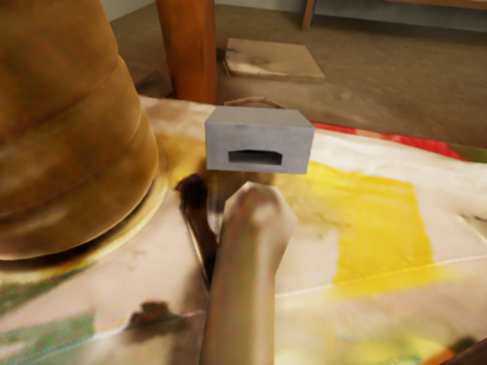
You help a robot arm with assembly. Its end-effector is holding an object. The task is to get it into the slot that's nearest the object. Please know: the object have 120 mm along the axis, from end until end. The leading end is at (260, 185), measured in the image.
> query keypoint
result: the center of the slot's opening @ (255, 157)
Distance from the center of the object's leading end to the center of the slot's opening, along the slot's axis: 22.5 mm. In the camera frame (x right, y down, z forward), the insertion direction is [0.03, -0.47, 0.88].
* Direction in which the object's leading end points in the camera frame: [0.07, -0.73, 0.68]
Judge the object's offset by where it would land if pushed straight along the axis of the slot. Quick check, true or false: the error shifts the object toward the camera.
True
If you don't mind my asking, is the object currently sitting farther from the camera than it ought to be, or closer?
closer
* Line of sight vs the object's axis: 48 degrees
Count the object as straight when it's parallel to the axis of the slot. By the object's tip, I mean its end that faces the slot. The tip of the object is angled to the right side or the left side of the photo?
It is angled to the right side.
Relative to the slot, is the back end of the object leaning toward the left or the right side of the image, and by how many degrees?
Toward the left side, 4 degrees
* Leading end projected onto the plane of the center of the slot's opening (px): (257, 154)
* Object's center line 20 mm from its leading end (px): (258, 257)
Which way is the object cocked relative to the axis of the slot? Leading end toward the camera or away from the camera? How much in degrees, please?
19 degrees toward
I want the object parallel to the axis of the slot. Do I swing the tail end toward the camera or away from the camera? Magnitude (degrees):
19 degrees toward
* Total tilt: 19 degrees
